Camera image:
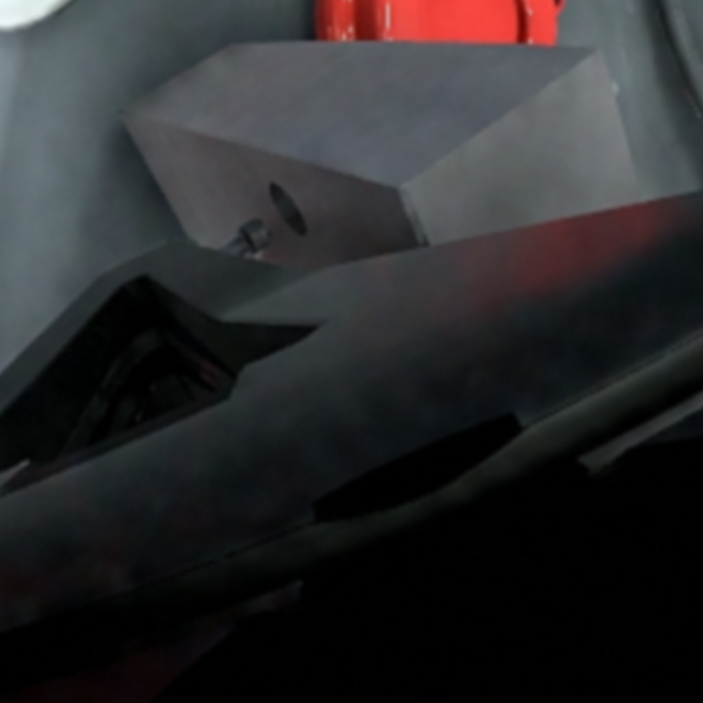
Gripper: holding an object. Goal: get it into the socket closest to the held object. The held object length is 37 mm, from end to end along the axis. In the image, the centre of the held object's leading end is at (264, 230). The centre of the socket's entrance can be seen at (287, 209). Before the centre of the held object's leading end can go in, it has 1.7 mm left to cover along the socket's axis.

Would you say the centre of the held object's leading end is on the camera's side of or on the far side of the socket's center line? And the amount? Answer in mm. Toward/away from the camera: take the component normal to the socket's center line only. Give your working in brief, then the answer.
Leading end at (264, 230), socket at (287, 209)
Gap along the axis ≈ 1.7 mm
Pushed straight in, it lands at (274, 223)
Its miss has a component of 18.0 px away from the camera
Scale that way ≈ 2.28 px/mm
Offset = 18.0 / 2.28 = 7.9 mm
Answer: Far side, 7.9 mm
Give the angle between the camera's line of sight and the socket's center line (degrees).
73°
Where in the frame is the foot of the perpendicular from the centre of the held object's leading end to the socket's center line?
(276, 217)
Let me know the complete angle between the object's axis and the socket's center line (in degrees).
1°
